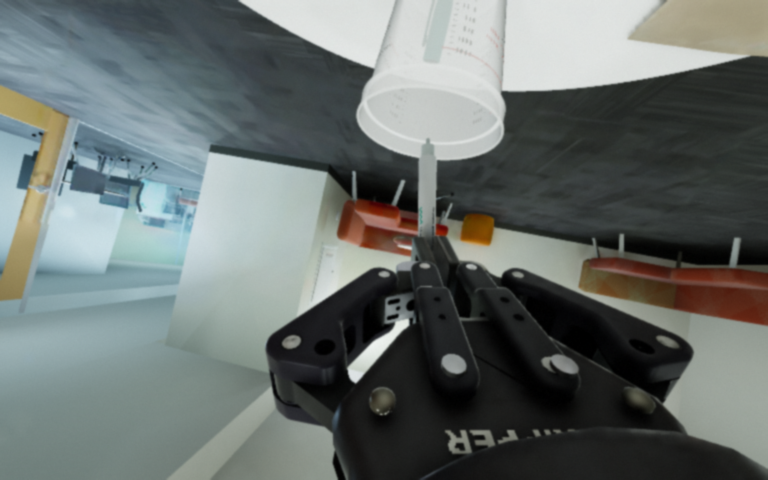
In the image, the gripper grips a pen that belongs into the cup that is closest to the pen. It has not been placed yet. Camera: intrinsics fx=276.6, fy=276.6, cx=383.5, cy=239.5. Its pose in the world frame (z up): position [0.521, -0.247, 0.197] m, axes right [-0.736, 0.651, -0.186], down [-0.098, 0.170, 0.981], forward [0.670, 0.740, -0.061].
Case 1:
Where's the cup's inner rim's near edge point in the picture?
[434, 89]
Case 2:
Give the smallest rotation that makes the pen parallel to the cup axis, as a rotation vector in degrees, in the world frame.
[-1, 11, 0]
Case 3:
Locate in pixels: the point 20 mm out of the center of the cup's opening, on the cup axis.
[421, 161]
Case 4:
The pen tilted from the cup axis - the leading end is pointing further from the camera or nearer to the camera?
further
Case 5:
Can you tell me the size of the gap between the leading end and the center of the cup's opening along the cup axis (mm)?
0.5 mm
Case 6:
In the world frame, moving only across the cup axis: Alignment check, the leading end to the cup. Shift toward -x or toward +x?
-x
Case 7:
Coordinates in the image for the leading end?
[427, 138]
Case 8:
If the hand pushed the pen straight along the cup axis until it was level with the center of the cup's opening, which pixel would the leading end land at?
[428, 137]
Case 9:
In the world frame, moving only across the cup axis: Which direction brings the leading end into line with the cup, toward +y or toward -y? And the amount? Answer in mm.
-y, 6.6 mm
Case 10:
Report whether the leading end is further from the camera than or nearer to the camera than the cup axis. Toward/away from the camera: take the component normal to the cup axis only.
further
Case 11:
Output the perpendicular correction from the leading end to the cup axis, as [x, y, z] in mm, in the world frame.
[-3.2, -6.6, 0.0]
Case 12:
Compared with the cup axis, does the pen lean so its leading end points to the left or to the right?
left
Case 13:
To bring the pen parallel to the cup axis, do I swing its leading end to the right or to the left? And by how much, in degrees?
right, 9°
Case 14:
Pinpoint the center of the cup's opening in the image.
[426, 132]
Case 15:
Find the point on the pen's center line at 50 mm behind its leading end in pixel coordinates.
[426, 207]
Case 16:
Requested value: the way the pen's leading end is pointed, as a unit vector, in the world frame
[0.20, 0.01, -0.98]
